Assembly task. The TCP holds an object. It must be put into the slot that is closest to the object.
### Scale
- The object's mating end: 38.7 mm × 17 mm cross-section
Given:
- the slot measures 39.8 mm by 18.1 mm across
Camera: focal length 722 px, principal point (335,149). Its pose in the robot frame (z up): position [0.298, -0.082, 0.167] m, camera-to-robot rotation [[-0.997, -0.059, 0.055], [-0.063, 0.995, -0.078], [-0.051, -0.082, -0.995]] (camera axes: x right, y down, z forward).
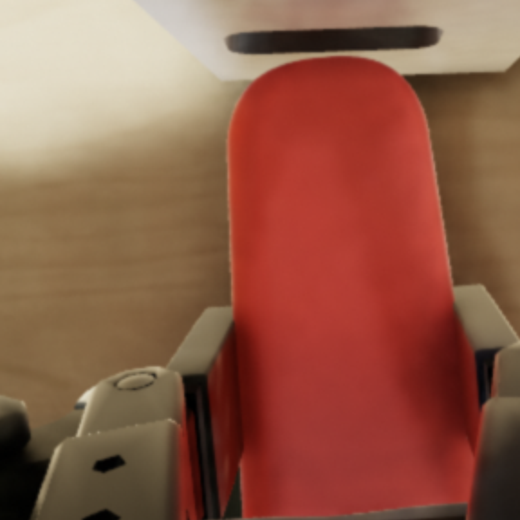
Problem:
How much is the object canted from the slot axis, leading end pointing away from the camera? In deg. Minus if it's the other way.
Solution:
0
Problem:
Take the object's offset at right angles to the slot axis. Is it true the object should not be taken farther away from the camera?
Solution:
Yes
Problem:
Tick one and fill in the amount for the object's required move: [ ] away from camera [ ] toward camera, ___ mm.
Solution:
Toward camera, 2.4 mm
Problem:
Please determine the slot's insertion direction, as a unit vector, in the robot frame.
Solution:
[0.09, -1.00, 0.00]
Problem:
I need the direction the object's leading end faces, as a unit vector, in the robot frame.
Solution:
[0.16, -0.99, 0.00]
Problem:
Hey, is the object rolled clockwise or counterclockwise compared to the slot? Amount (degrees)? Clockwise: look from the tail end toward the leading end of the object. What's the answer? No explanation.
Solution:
1 degree counterclockwise
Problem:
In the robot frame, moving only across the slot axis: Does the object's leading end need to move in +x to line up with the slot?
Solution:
no
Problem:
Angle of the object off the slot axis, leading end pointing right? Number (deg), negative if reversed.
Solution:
-4
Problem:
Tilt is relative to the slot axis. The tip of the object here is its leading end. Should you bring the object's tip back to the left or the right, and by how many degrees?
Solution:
The right, 4°
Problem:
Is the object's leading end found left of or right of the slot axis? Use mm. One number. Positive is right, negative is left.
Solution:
-2.2
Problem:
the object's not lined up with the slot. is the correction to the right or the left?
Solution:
to the right
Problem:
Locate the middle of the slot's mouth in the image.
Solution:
(332,41)
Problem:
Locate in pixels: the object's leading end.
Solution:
(320,62)
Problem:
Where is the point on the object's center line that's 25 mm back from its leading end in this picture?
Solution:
(333,196)
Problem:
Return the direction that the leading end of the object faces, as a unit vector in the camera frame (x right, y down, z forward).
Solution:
[-0.10, -0.99, 0.08]
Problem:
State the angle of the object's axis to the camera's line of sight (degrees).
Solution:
78
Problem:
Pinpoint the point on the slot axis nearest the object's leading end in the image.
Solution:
(332,59)
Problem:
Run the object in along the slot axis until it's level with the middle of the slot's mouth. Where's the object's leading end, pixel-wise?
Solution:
(320,44)
